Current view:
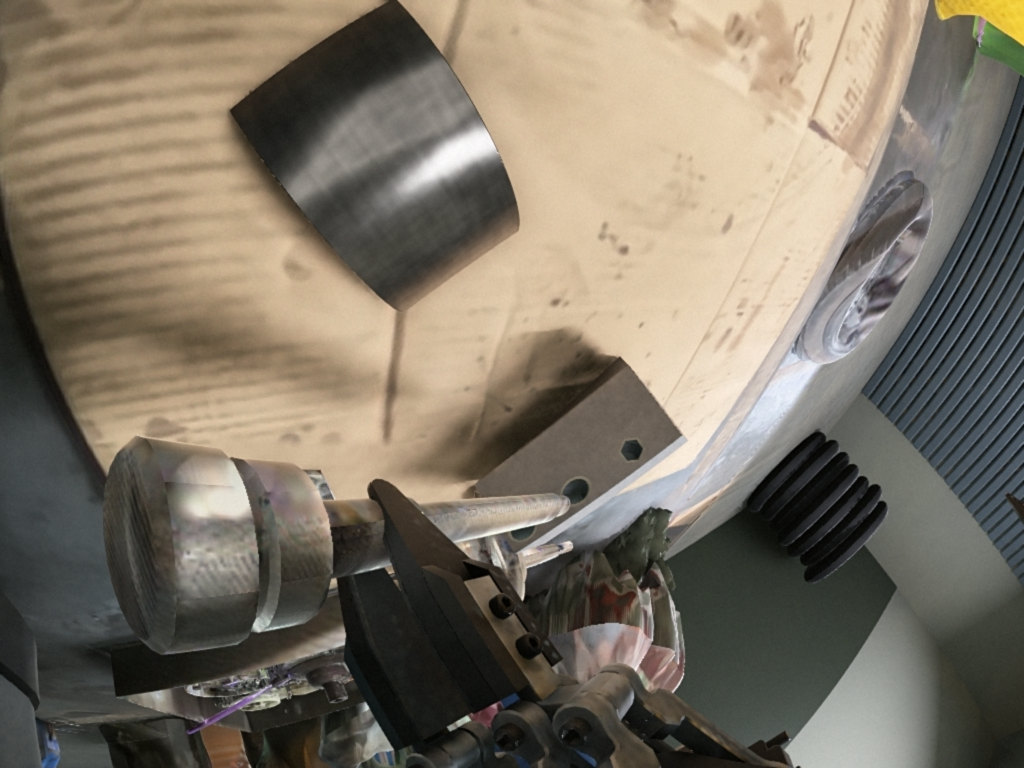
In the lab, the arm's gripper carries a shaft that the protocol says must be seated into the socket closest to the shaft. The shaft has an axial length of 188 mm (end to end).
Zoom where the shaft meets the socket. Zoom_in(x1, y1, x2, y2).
zoom_in(500, 440, 650, 590)
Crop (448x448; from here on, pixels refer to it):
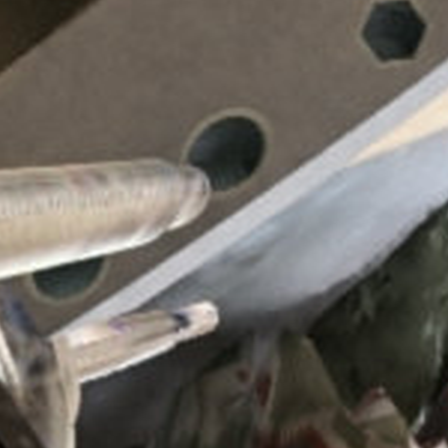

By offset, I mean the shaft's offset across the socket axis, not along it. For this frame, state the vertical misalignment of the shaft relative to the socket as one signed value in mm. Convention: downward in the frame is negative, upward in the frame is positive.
-6.1 mm

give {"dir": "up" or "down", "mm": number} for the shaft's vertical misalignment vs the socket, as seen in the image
{"dir": "down", "mm": 6.1}

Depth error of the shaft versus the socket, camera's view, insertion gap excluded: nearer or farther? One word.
nearer

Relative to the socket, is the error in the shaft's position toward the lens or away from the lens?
Toward the lens

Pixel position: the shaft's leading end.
(177, 197)

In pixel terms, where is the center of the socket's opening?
(225, 154)

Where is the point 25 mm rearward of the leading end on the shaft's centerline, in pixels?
(116, 207)

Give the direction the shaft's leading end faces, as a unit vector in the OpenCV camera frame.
[0.45, 0.18, 0.87]

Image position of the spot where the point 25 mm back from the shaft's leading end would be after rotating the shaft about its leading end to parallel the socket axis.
(118, 208)

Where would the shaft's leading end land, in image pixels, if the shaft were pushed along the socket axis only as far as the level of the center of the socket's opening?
(243, 183)
